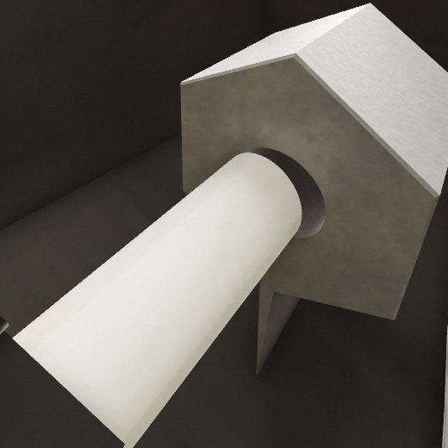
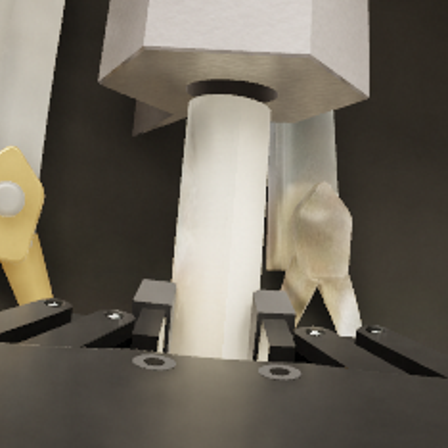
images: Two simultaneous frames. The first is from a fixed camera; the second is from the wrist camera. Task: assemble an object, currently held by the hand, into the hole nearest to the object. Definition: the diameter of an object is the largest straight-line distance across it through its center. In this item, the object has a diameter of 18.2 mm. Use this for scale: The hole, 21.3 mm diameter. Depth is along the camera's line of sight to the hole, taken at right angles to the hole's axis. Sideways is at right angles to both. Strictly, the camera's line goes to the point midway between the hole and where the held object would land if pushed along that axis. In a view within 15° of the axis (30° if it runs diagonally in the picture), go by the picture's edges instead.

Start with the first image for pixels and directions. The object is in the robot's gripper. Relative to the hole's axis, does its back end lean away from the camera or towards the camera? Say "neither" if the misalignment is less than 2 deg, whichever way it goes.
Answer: neither
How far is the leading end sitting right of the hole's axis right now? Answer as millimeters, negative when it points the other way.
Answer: -2.0
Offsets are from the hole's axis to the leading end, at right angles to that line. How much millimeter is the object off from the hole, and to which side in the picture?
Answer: 2.0 mm to the left
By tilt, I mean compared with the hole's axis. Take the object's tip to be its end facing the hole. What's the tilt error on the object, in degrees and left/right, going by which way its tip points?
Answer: 2° right
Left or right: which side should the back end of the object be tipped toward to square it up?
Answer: Right
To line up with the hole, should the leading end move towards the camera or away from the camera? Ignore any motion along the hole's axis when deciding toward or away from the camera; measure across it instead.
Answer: away
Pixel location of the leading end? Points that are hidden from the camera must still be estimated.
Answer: (262, 194)
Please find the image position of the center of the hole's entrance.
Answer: (277, 193)
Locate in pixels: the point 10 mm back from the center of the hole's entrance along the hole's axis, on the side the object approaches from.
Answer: (249, 226)
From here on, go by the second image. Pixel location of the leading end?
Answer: (229, 107)
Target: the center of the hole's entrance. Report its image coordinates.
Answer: (231, 93)
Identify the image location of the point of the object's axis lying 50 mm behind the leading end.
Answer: (210, 336)
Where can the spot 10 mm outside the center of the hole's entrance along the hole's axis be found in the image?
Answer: (228, 135)
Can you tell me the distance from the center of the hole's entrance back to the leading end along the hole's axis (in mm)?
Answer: 4.0 mm
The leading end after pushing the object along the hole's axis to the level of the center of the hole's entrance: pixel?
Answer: (231, 89)
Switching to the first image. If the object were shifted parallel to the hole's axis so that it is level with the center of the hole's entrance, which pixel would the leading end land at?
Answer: (273, 182)
